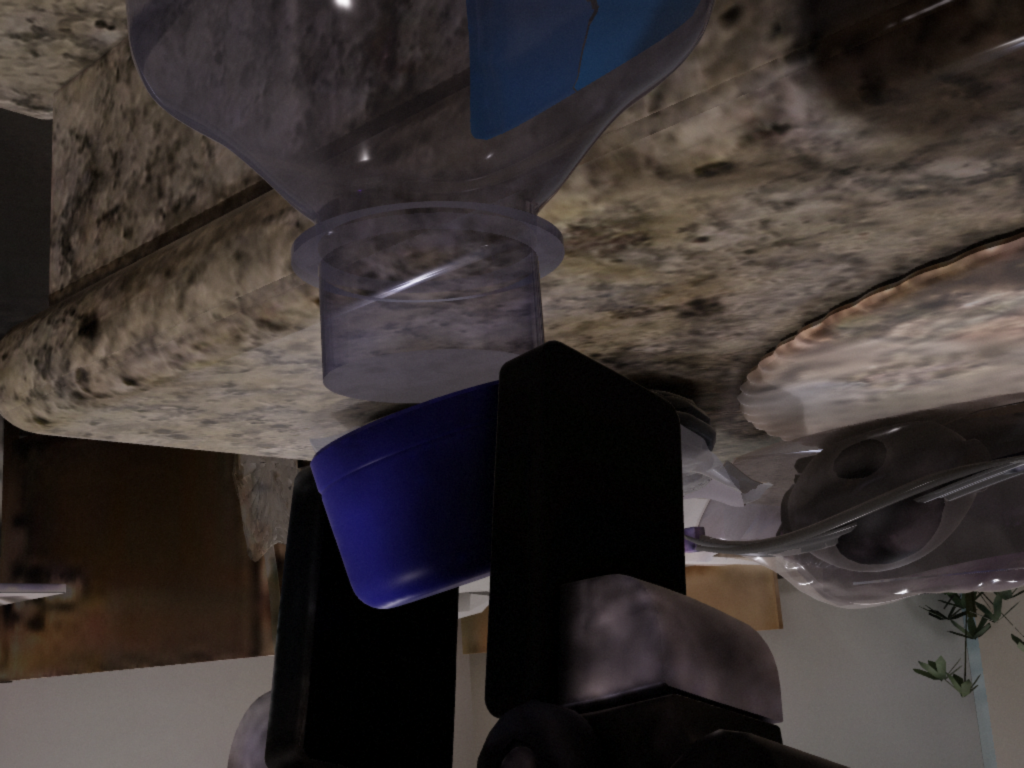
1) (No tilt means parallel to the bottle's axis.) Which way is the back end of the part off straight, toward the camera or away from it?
Away from the camera, by 3°.

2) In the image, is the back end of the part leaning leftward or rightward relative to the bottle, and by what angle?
Rightward, 15°
